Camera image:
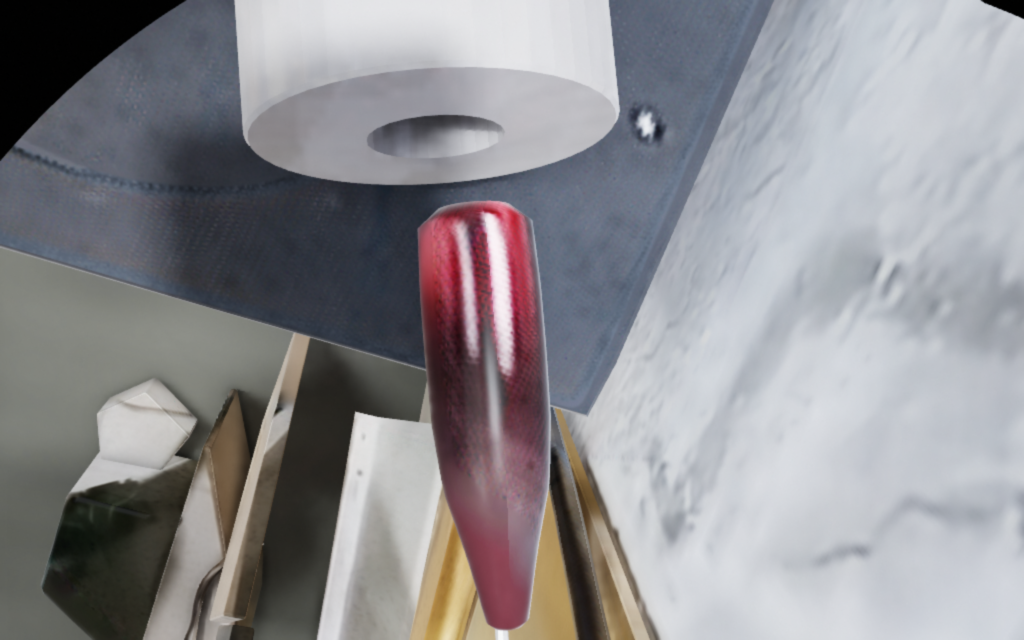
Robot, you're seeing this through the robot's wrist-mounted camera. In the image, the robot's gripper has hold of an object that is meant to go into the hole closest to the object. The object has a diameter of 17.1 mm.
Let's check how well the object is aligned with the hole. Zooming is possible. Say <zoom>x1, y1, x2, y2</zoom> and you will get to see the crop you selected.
<zoom>80, 30, 690, 640</zoom>
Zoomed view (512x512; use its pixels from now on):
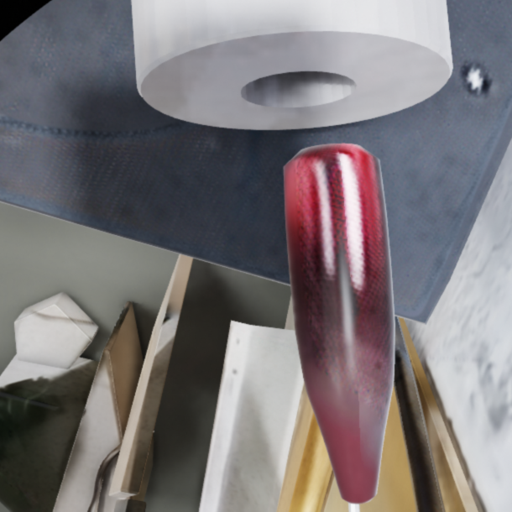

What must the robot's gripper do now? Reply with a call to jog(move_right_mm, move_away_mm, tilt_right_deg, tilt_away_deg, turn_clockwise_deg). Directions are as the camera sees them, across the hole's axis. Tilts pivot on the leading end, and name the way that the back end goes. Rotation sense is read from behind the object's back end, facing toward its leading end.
jog(-4.5, -5.1, 0, -2, 0)

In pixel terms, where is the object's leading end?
(330, 149)

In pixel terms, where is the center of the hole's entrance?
(298, 90)

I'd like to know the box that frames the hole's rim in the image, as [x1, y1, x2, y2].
[239, 71, 356, 107]

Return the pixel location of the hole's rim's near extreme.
(295, 71)

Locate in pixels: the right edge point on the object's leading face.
(371, 146)

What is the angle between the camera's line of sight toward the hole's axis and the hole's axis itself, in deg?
72.6

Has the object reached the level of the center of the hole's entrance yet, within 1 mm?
no

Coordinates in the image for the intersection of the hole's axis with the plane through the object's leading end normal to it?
(303, 145)

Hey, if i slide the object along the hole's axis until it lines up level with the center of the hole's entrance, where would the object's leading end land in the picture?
(326, 98)
